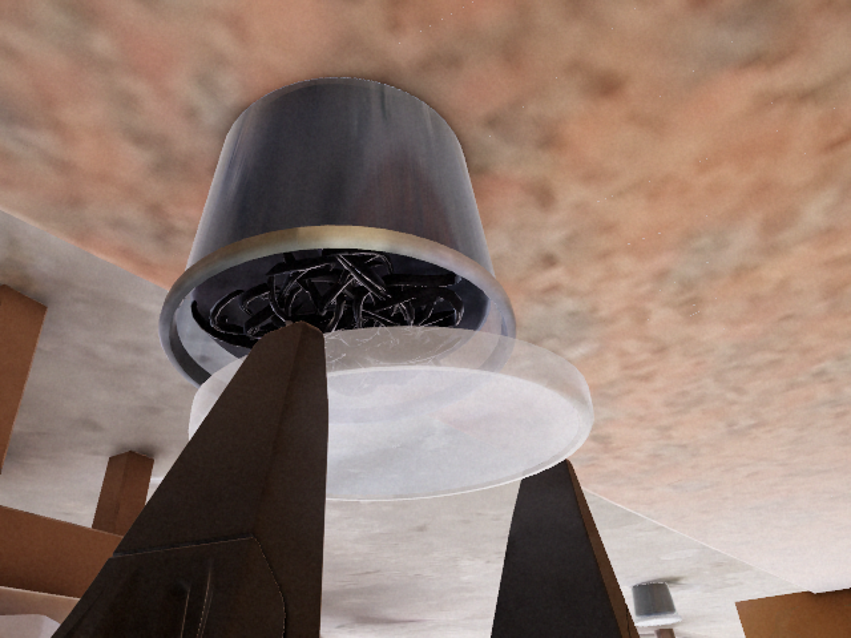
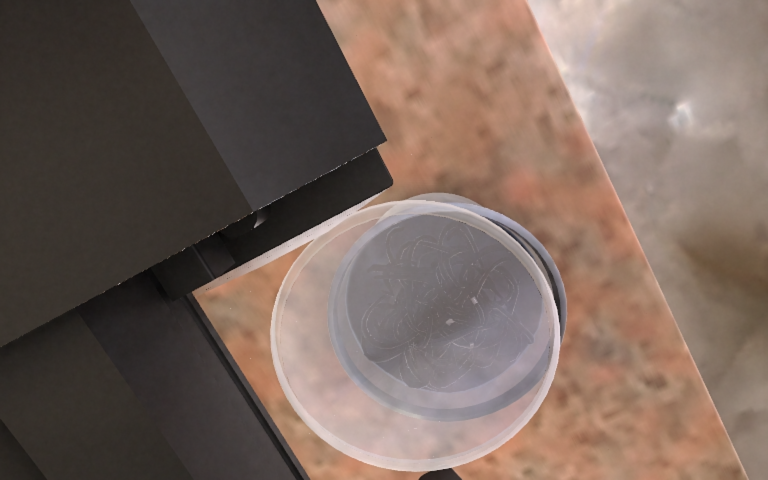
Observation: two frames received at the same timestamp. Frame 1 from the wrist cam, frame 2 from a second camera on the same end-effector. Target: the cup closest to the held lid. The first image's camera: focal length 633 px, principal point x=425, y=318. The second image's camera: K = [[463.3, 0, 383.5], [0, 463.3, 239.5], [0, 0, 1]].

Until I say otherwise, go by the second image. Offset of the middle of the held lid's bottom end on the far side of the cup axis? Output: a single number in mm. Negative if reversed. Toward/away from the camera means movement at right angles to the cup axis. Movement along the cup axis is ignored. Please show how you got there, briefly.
The second image: leading end at x=412, y=338, cup at x=445, y=321
The first image: leading end at x=394, y=421, cup at x=343, y=354
Let g be the gap along the axis, d the offset away from the second image's camera, and s the offset to the right in the second image
s ≈ -10.4 mm
In the second image it looks 3.6 mm out along the axis: 0.44 g + 0.89 d + 0.07 s = 3.6
In the first image it looks 14.2 mm out along the axis: 0.86 g - 0.48 d + 0.18 s = 14.2
Solving: g = 16.8 mm, d = -3.4 mm
Answer: -3.4
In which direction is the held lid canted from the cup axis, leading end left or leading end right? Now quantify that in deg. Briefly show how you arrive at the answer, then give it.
Leading end at x=412, y=338
10 mm back along its center line: x=413, y=354
If it were straight, that would be at x=413, y=355
The difference has a component of 0.6 px right
At about 3.66 px/mm, that's 0.6 / 3.66 = 0.2 mm
Its tail end leans asin(0.2 / 10) = 1° that way, so its leading end points left
Answer: left, 1 deg
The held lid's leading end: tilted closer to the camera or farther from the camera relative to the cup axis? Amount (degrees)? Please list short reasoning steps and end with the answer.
If it were straight, the held lid would be seen about 28° from end-on
It's seen about 25° from end-on
Its tail end leans 28 - 25 = 3° closer to the camera, so its leading end points farther from the camera
Answer: farther, 3 deg
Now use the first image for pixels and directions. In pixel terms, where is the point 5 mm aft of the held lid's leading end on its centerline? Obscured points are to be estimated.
x=395, y=443
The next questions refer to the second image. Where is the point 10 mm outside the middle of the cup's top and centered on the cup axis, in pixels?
x=447, y=335
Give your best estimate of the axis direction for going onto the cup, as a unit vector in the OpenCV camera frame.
[0.06, -0.28, 0.96]
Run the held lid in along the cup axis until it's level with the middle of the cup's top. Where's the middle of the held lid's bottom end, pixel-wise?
x=412, y=313
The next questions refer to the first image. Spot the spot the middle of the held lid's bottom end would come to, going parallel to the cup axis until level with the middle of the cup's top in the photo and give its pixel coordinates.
x=392, y=353
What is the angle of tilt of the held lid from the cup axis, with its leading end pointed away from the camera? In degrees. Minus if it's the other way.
-3
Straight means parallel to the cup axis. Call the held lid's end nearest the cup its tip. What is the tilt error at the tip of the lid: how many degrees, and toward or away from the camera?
3° toward the camera
